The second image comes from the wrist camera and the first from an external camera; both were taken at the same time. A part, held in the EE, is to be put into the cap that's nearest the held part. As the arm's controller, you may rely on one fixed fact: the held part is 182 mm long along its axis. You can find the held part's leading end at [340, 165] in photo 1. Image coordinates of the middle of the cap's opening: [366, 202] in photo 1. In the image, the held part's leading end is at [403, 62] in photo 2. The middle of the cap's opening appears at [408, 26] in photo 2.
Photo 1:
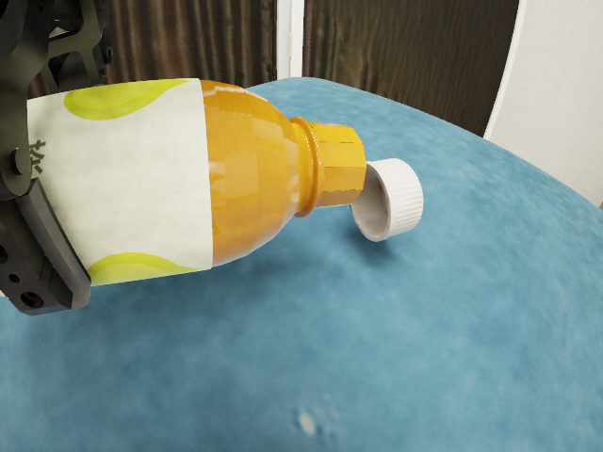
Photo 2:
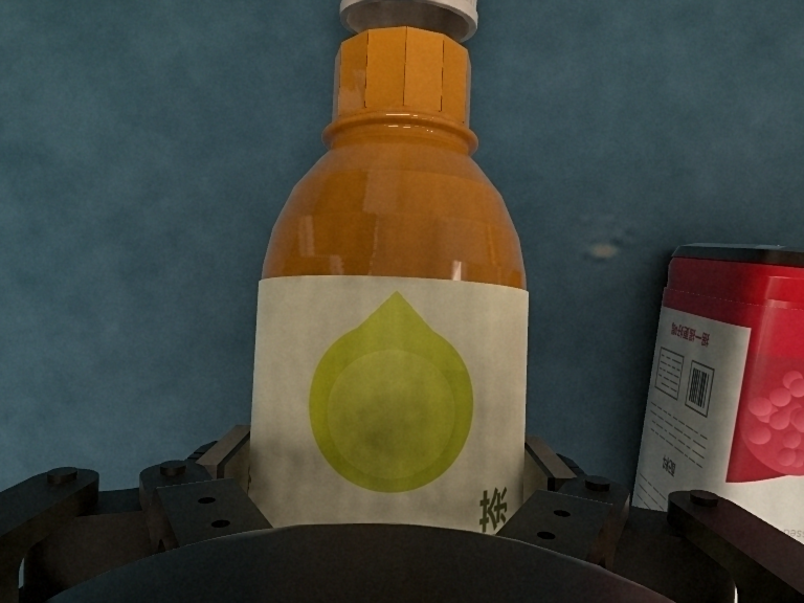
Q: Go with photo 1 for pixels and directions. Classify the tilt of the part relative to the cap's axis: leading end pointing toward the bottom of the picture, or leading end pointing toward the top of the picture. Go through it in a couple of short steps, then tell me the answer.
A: Leading end at [340, 165]
50 mm back along its center line: [223, 171]
If it were straight, that would be at [224, 188]
The difference has a component of 14.6 px toward the top of the picture
At about 2.65 px/mm, that's 14.6 / 2.65 = 5.5 mm
Its tail end leans asin(5.5 / 50) = 6° that way, so its leading end points toward the bottom of the picture
So: down
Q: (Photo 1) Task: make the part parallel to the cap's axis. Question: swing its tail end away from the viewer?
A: yes
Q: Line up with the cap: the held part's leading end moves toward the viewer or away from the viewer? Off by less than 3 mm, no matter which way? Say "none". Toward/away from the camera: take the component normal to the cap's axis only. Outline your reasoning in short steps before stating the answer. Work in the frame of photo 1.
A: Photo 1: leading end at [340, 165], cap at [366, 202]
Photo 2: leading end at [403, 62], cap at [408, 26]
Let g be the gap along the axis, d the offset away from photo 1's camera, and s the offset downward in photo 1
s ≈ -19.3 mm
In photo 1 it looks 6.9 mm out along the axis: 0.87 g + 0.5 d + 0.04 s = 6.9
In photo 2 it looks -0.5 mm across the axis (right is positive): -0.76 d + 0.65 s = -0.5
Solving: g = 17.9 mm, d = -15.8 mm
So: away
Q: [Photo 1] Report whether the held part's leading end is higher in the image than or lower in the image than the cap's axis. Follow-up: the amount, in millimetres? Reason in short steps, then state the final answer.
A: Leading end at [340, 165], cap at [366, 202]
Gap along the axis ≈ 17.9 mm
Pushed straight in, it lands at [375, 159]
Its miss has a component of 40.2 px toward the top of the picture
Scale that way ≈ 2.08 px/mm
Offset = 40.2 / 2.08 = 19.3 mm
So: 19.3 mm higher
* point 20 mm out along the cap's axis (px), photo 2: [403, 94]
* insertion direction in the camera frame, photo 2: [0.07, -0.99, -0.11]
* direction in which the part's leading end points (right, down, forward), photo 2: [0.04, -1.00, 0.06]
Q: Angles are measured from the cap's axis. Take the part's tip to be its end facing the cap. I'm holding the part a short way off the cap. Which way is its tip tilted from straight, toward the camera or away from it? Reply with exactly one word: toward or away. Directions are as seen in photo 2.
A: away
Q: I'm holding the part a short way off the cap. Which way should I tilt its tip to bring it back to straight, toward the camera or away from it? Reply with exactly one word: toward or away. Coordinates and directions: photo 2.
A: toward
